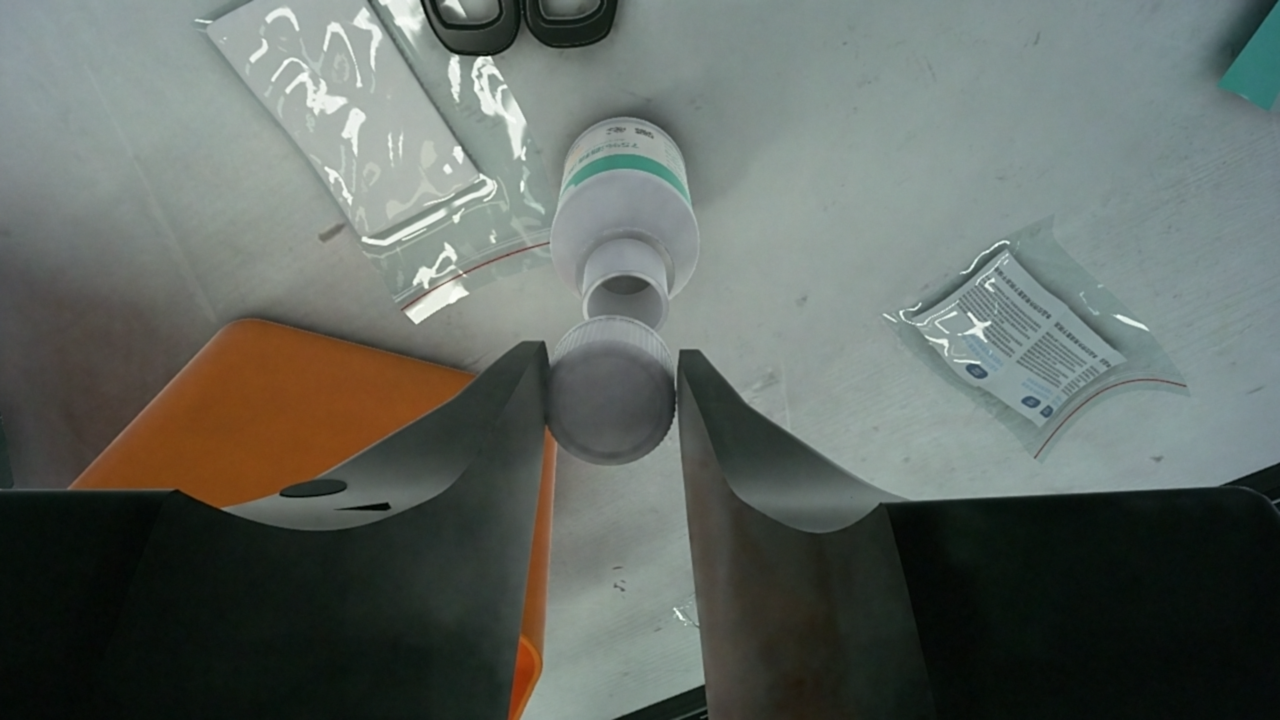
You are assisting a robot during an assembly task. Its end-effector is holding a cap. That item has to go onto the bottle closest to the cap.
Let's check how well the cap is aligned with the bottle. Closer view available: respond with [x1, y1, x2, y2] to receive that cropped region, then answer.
[440, 190, 740, 490]
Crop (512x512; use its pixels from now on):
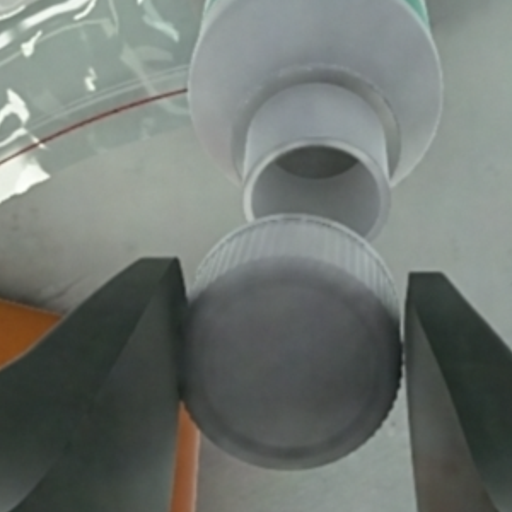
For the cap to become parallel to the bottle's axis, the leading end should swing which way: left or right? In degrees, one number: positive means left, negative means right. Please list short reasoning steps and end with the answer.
Leading end at [293, 316]
20 mm back along its center line: [287, 368]
If it were straight, that would be at [291, 413]
The difference has a component of 4.2 px left
At about 8.45 px/mm, that's 4.2 / 8.45 = 0.5 mm
Its rear end leans asin(0.5 / 20) = 1° that way, so its leading end points right
Answer: +1
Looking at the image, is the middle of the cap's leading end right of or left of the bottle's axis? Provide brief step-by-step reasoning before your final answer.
Leading end at [293, 316], bottle at [316, 202]
Gap along the axis ≈ 30.4 mm
Pushed straight on, it lands at [296, 200]
Its miss has a component of 19.8 px left
Scale that way ≈ 6.53 px/mm
Offset = 19.8 / 6.53 = 3.0 mm
Answer: left
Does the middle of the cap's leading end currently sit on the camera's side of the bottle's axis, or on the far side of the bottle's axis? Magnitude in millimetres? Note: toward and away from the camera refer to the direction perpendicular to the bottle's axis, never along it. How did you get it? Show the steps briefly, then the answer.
Leading end at [293, 316], bottle at [316, 202]
Gap along the axis ≈ 30.4 mm
Pushed straight on, it lands at [296, 200]
Its miss has a component of 1.7 px towards the camera
Scale that way ≈ 5.66 px/mm
Offset = 1.7 / 5.66 = 0.3 mm
Answer: camera's side, 0.3 mm
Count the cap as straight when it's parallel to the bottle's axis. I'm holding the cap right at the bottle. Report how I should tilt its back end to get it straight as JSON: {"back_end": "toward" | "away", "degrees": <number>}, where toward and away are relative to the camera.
{"back_end": "away", "degrees": 17}
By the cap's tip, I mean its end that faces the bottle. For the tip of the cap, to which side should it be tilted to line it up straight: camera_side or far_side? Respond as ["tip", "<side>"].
["tip", "camera_side"]
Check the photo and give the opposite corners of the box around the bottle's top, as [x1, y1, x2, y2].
[241, 135, 390, 265]
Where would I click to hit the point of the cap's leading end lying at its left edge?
[188, 314]
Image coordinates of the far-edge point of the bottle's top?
[315, 265]
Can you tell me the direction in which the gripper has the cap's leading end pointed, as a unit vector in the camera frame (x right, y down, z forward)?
[0.00, -0.29, 0.96]
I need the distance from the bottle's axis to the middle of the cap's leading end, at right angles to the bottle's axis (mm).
3.0 mm
